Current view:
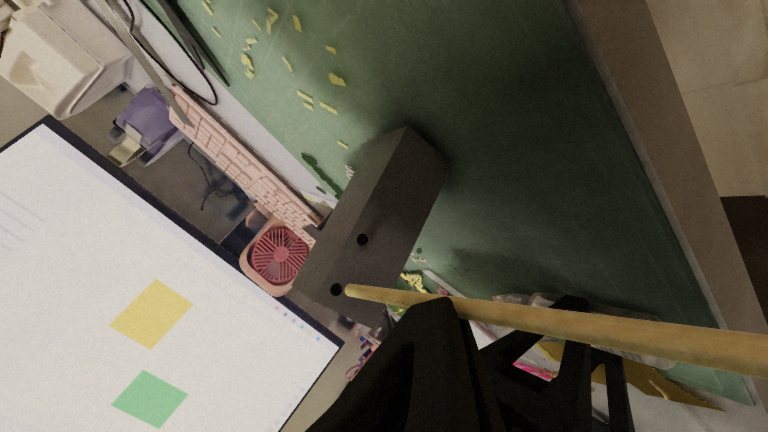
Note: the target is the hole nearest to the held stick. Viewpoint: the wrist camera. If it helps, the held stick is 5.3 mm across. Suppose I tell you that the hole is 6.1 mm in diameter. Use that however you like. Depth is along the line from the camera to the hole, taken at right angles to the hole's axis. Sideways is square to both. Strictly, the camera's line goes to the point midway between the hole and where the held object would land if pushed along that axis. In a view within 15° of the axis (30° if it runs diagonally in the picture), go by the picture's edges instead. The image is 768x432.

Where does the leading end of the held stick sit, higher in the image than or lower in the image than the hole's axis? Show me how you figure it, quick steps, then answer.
Leading end at (349, 289), hole at (336, 289)
Gap along the axis ≈ 13.7 mm
Pushed straight in, it lands at (337, 284)
Its miss has a component of 5.5 px up in the image
Scale that way ≈ 2.19 px/mm
Offset = 5.5 / 2.19 = 2.5 mm
Answer: higher

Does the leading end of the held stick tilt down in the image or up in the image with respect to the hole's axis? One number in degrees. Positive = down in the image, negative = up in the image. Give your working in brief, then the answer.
Leading end at (349, 289)
50 mm back along its center line: (420, 301)
If it were straight, that would be at (416, 322)
The difference has a component of 20.3 px up in the image
At about 3.34 px/mm, that's 20.3 / 3.34 = 6.1 mm
Its tail end leans asin(6.1 / 50) = 7° that way, so its leading end points down in the image
Answer: 7

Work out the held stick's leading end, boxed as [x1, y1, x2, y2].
[344, 283, 355, 296]

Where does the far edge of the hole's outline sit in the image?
(341, 292)

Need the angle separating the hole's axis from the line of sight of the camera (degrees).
25°

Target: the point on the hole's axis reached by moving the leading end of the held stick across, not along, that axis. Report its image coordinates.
(348, 295)
